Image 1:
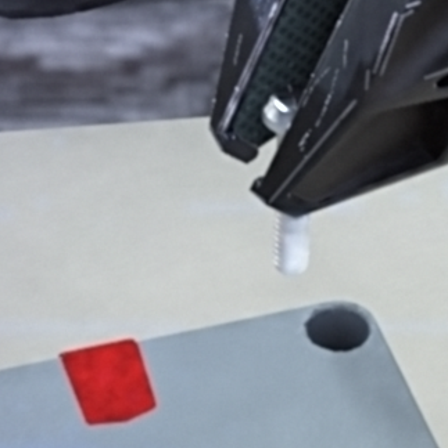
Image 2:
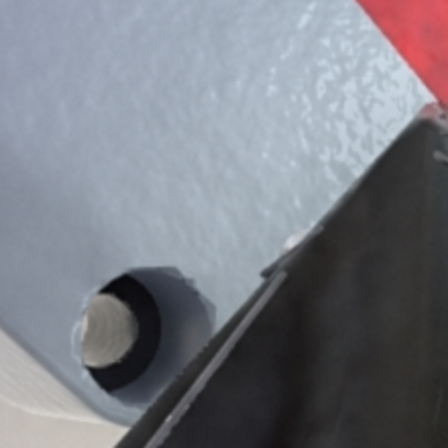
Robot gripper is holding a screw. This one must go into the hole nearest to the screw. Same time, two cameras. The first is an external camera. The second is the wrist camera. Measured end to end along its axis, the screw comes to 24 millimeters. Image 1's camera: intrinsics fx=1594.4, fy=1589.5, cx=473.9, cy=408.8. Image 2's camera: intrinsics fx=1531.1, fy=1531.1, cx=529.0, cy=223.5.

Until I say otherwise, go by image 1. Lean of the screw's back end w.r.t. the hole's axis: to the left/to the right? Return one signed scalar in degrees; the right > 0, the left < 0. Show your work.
Leading end at [290, 267]
20 mm back along its center line: [295, 126]
If it were straight, that would be at [288, 133]
The difference has a component of 6.5 px to the right
At about 9.08 px/mm, that's 6.5 / 9.08 = 0.7 mm
Its back end leans asin(0.7 / 20) = 2° that way, so its leading end points to the left
Answer: 2
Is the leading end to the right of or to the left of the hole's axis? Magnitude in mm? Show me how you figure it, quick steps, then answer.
Leading end at [290, 267], hole at [338, 328]
Gap along the axis ≈ 12.1 mm
Pushed straight in, it lands at [291, 338]
Its miss has a component of 46.9 px to the left
Scale that way ≈ 7.99 px/mm
Offset = 46.9 / 7.99 = 5.9 mm
Answer: 5.9 mm left
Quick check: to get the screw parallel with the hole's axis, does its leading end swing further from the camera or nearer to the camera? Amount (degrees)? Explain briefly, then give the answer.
If it were straight, the screw would be seen about 47° from end-on
It's seen about 52° from end-on
Its back end leans 52 - 47 = 5° further from the camera, so its leading end points nearer to the camera
Answer: 5° further
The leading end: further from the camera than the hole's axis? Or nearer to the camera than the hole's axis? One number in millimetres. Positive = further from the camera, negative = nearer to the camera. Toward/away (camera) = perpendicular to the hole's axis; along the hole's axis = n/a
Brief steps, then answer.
Image 1: leading end at [290, 267], hole at [338, 328]
Image 2: leading end at [306, 264], hole at [149, 337]
Let g be the gap along the axis, d the offset away from image 1's camera, and s the offset to the right in image 1
s ≈ -5.9 mm
In image 1 it looks 7.1 mm out along the axis: 0.71 g + 0.7 d + 0.01 s = 7.1
In image 2 it looks -5.1 mm across the axis (down is positive): 0.79 d + 0.61 s = -5.1
Solving: g = 12.0 mm, d = -1.9 mm
Answer: -1.9
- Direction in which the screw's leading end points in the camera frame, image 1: [-0.10, 0.73, 0.68]
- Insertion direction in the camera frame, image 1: [-0.07, 0.67, 0.73]
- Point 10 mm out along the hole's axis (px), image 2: [217, 346]
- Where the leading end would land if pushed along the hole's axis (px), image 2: [217, 262]
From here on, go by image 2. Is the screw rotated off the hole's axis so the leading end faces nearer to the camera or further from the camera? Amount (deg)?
1° nearer
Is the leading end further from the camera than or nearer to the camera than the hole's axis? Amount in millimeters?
3.9 mm further
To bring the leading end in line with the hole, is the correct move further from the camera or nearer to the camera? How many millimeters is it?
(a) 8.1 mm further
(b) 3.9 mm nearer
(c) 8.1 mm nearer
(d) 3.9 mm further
b
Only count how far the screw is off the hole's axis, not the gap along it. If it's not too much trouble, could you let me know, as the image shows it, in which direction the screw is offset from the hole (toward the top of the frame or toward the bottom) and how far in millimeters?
Toward the top of the frame, 4.8 mm
